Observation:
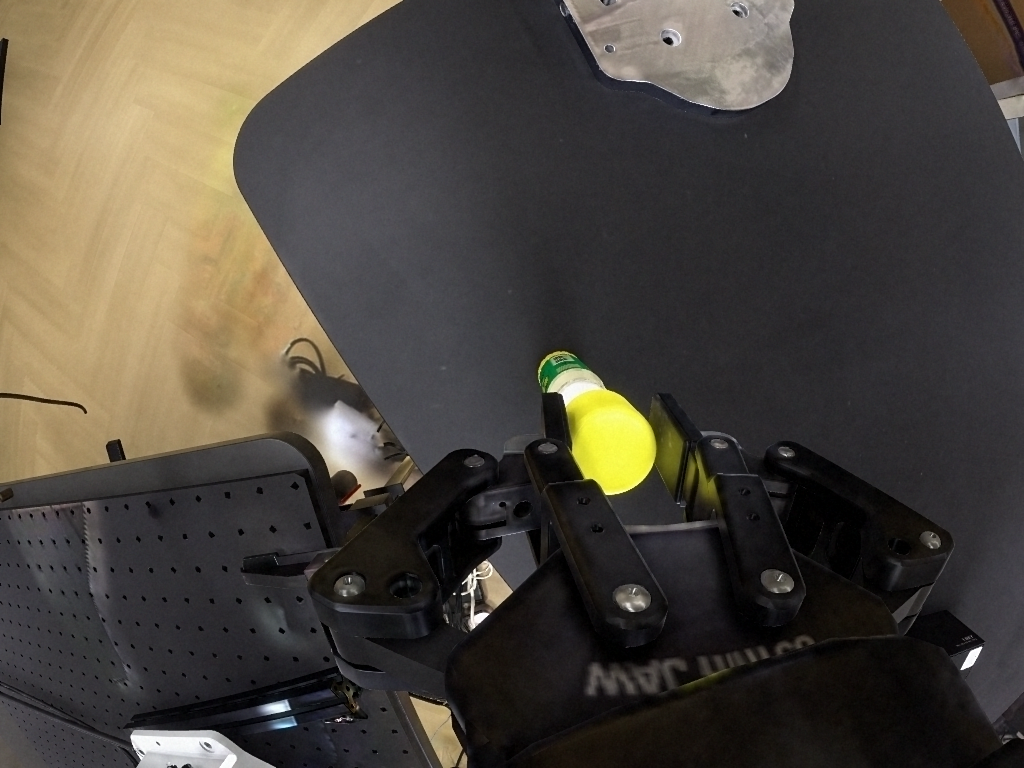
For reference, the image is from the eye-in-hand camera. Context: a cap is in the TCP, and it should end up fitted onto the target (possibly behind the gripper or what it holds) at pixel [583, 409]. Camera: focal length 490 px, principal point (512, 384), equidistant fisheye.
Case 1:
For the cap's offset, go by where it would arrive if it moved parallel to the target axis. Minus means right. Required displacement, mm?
1.4 mm
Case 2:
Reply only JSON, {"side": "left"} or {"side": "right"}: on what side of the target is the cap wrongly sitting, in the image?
{"side": "right"}
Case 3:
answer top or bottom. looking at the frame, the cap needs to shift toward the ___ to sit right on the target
top
